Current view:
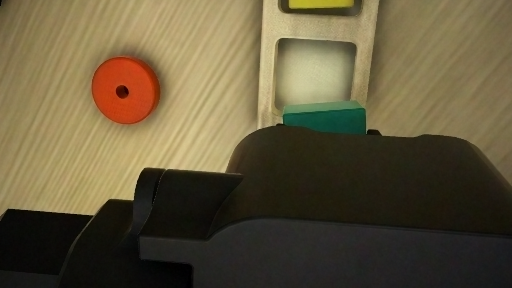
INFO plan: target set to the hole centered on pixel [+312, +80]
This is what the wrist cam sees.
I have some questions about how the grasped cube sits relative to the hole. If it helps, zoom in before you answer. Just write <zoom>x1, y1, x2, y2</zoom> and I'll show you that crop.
<zoom>200, 0, 460, 260</zoom>
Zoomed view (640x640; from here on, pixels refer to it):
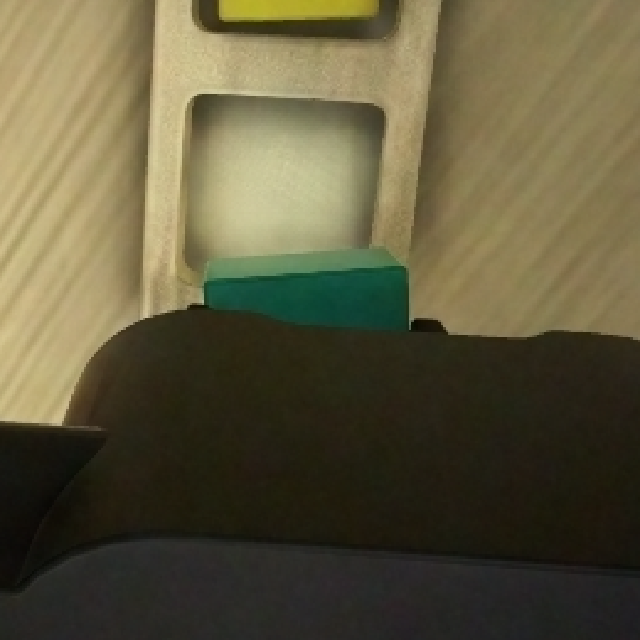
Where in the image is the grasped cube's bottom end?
[301, 336]
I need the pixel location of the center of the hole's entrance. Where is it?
[277, 197]
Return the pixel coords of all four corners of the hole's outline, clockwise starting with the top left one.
[185, 90], [390, 104], [367, 301], [173, 283]
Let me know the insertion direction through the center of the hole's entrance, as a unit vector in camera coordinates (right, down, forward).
[0.17, -0.28, 0.95]
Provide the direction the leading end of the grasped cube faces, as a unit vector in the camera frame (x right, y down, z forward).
[0.08, -0.23, 0.97]
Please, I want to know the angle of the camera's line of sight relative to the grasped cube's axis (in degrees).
13 deg
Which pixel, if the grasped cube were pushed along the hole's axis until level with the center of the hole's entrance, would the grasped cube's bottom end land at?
[304, 309]
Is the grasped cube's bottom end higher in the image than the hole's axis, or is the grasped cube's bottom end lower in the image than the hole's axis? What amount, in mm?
Lower, 22.9 mm
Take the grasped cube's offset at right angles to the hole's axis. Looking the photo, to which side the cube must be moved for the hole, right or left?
Left
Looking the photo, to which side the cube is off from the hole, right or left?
Right
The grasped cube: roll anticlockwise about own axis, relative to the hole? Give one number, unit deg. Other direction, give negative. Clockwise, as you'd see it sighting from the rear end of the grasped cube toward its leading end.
8
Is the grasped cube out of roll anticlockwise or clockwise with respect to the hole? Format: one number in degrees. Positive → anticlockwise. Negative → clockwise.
8
